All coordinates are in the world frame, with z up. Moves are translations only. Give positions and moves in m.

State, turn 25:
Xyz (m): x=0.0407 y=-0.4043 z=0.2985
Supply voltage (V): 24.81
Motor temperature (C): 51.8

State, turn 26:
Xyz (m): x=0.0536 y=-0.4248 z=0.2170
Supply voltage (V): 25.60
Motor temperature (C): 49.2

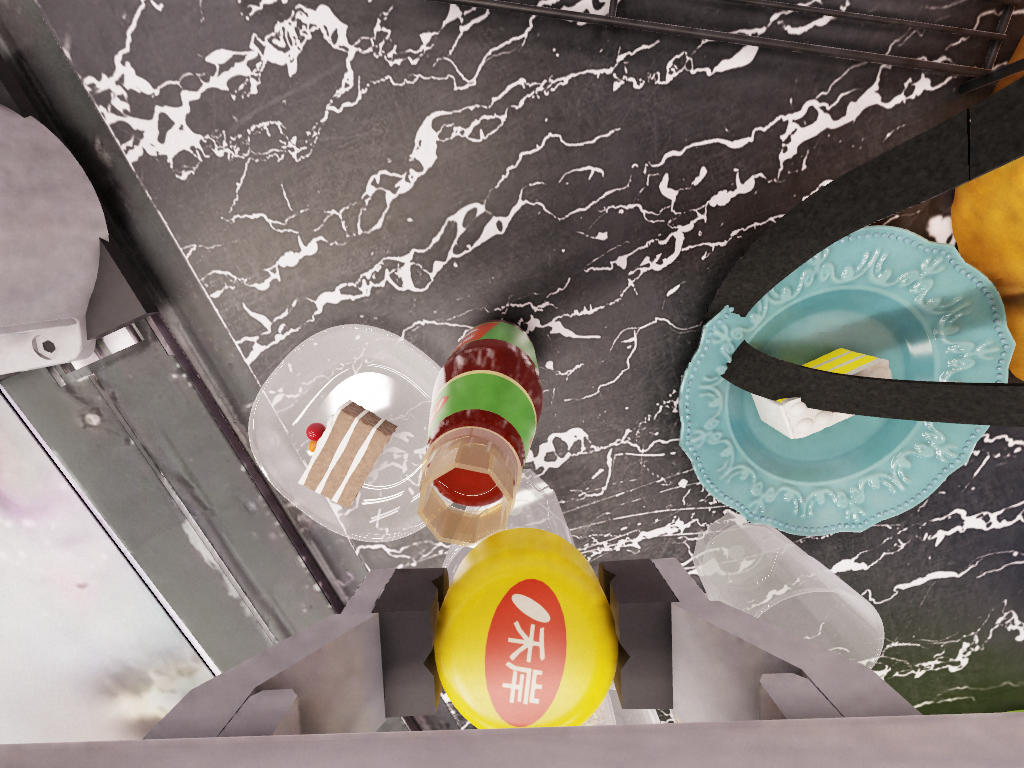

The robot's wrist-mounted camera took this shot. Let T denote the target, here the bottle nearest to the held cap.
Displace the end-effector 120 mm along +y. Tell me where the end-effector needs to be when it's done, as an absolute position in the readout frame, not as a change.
x=0.0536 y=-0.3048 z=0.2170

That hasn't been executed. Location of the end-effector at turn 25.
x=0.0407 y=-0.4043 z=0.2985

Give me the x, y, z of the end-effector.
x=0.0536 y=-0.4248 z=0.2170

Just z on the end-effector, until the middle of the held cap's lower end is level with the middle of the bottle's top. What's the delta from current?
x=0.0000 y=0.0000 z=-0.0281
